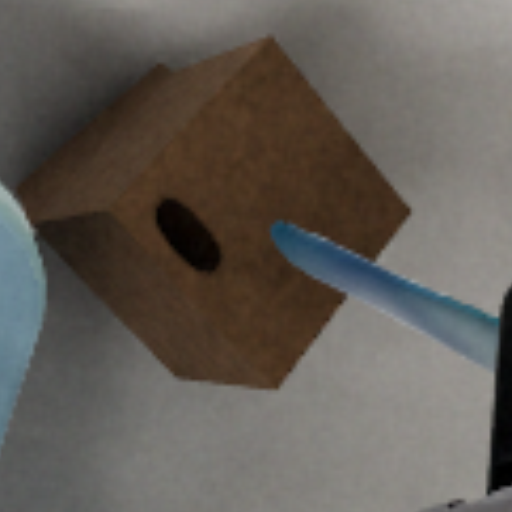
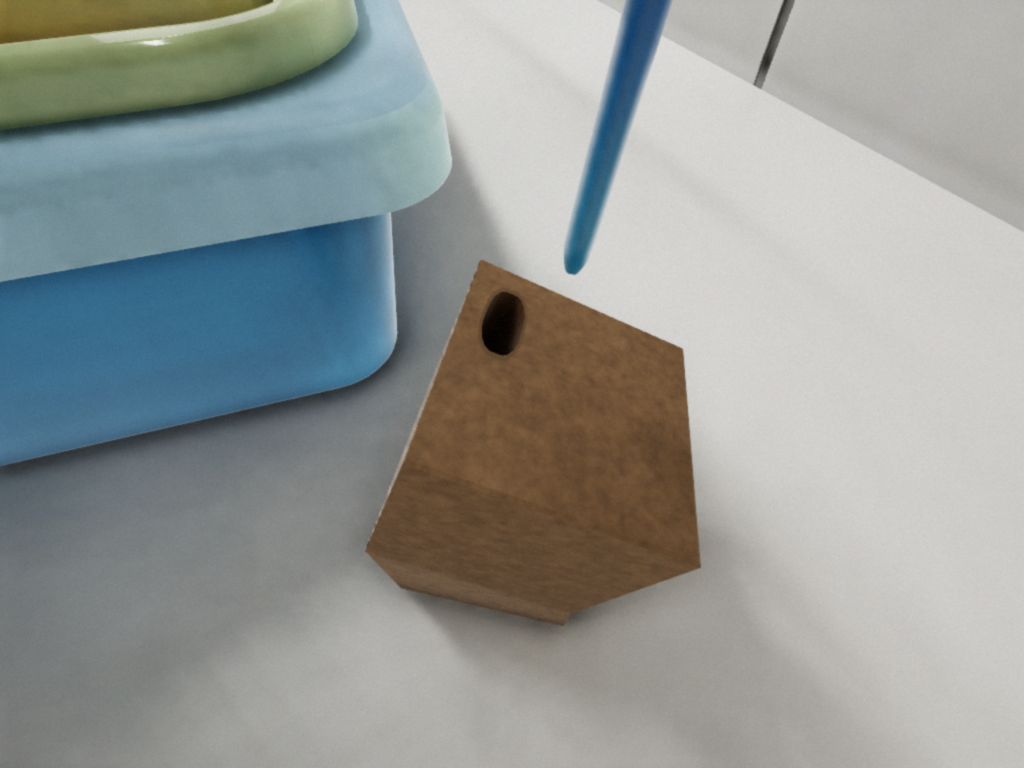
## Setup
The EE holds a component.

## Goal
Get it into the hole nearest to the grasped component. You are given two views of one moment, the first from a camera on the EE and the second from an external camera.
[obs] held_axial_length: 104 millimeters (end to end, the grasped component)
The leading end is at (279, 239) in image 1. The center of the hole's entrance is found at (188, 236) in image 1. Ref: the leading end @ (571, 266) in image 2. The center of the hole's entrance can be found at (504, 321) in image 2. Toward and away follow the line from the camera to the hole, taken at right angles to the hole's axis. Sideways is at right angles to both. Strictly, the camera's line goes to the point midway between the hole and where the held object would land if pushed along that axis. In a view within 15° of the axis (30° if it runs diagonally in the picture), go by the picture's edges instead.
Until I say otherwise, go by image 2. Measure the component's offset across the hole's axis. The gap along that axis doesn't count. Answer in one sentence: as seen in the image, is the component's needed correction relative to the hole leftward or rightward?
Its needed correction is leftward.
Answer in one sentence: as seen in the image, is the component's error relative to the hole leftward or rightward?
Its error is rightward.
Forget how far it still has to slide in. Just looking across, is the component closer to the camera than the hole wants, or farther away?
closer
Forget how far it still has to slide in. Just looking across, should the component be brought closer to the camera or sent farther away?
farther away
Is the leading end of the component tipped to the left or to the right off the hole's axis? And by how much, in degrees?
Right, 12.8 degrees
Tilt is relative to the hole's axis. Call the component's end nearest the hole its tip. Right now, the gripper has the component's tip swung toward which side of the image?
Right
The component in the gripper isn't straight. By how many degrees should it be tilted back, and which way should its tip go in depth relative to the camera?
8.7°, tip toward the camera
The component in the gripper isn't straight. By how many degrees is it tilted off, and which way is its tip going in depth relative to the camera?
8.7°, tip away from the camera
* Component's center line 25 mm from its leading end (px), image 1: (348, 274)
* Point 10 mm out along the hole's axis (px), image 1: (213, 233)
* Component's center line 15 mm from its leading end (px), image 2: (600, 165)
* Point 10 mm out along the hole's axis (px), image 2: (525, 282)
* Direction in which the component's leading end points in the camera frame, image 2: [-0.10, 0.54, 0.84]
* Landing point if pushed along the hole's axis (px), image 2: (517, 353)
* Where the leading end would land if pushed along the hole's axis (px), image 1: (223, 244)
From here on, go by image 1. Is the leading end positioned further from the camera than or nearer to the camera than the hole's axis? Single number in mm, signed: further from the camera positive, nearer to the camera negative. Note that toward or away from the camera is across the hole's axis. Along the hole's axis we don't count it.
7
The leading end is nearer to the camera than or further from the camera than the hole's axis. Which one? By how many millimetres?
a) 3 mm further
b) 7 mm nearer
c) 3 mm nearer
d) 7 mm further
d
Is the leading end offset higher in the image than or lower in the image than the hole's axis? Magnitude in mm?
Lower, 2 mm
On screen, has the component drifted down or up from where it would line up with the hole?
Down
